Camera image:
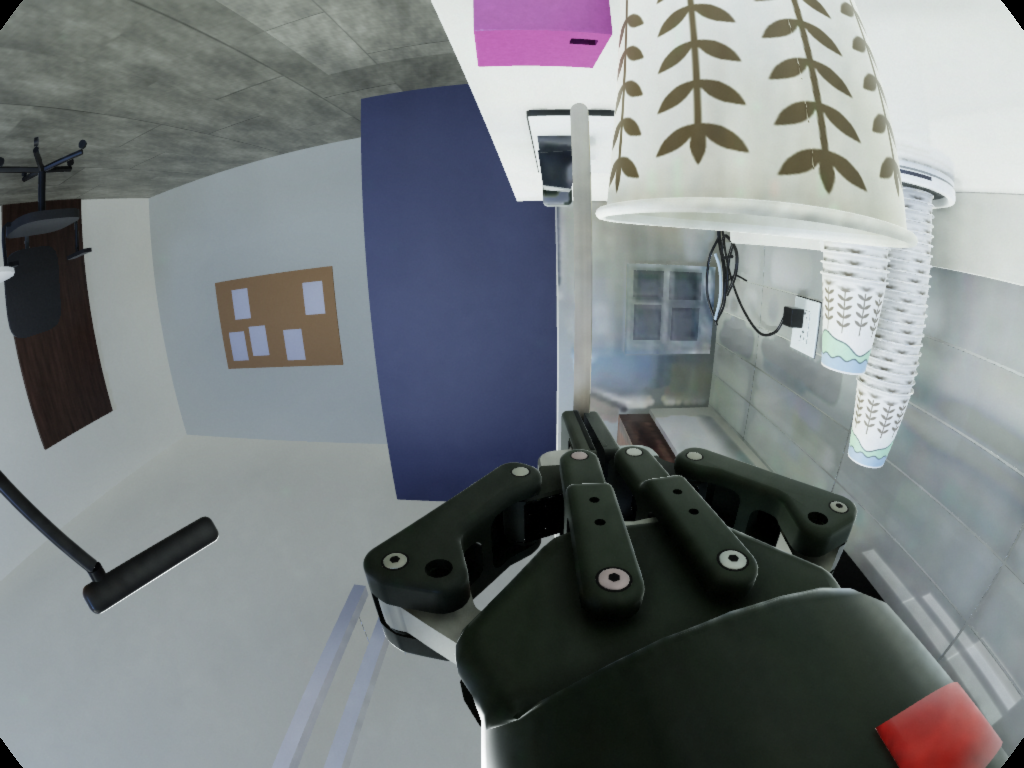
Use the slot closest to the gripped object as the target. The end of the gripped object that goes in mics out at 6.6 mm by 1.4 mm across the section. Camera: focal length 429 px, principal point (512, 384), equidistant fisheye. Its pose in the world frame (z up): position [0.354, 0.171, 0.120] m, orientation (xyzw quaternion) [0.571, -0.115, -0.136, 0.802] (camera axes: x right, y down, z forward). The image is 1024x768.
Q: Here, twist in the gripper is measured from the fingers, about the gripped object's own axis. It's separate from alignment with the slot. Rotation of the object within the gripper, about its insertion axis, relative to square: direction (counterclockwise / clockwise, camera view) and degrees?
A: counterclockwise, 26.3°
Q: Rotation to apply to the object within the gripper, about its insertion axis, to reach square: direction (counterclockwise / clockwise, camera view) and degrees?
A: clockwise, 26.3°
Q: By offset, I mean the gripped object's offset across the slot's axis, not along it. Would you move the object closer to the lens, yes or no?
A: Yes
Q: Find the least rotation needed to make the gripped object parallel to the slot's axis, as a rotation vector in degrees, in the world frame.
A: [0, 0, 0]
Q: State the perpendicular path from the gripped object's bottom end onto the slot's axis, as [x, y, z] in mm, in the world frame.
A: [3.5, 1.3, 0.0]
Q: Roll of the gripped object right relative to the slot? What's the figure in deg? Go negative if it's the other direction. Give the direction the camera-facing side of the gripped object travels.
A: -25.7
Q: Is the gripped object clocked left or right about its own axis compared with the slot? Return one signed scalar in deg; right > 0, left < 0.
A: -25.7
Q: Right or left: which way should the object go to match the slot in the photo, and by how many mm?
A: Right, 3 mm
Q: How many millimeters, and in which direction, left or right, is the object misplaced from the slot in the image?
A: 3 mm, left
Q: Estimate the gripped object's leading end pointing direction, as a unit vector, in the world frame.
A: [0.00, 0.00, -1.00]
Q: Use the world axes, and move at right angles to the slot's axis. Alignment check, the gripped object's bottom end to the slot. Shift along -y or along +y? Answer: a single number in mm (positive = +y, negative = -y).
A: 1
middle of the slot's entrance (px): (583, 41)
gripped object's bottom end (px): (578, 103)
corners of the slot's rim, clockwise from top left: (571, 38), (598, 40), (595, 45), (569, 43)
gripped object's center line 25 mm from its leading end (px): (581, 167)
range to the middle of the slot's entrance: 17.5 cm
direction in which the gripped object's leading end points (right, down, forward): [-0.03, -0.94, -0.33]
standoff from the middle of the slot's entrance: 26 mm
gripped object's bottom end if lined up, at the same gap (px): (587, 101)
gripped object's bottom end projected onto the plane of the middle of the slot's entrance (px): (575, 44)
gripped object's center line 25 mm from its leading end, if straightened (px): (581, 167)
